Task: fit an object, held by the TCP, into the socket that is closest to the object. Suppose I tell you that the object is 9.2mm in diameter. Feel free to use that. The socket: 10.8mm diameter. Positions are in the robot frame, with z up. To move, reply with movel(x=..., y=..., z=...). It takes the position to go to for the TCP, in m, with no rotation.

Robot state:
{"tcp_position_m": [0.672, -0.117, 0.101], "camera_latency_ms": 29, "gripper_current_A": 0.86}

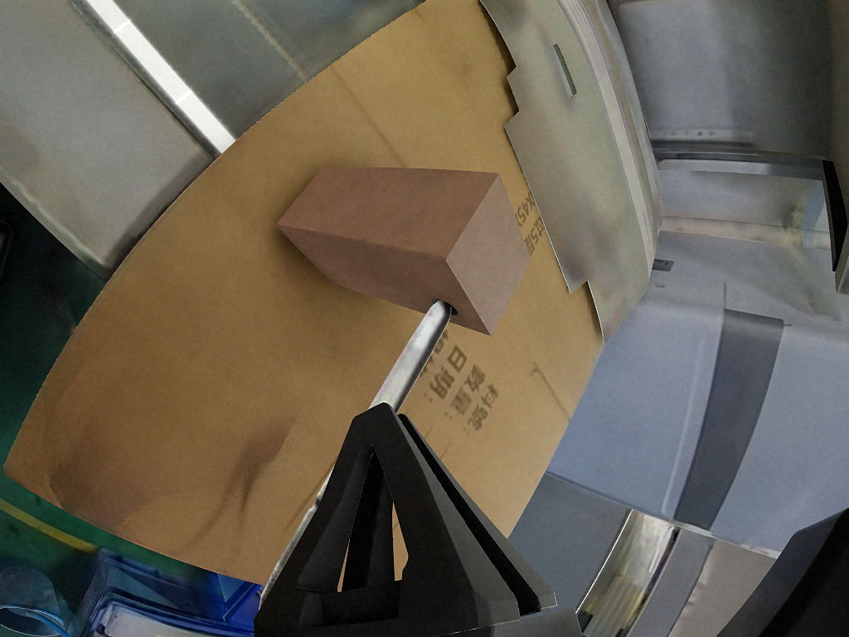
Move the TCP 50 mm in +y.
movel(x=0.672, y=-0.067, z=0.101)
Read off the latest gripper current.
0.86 A
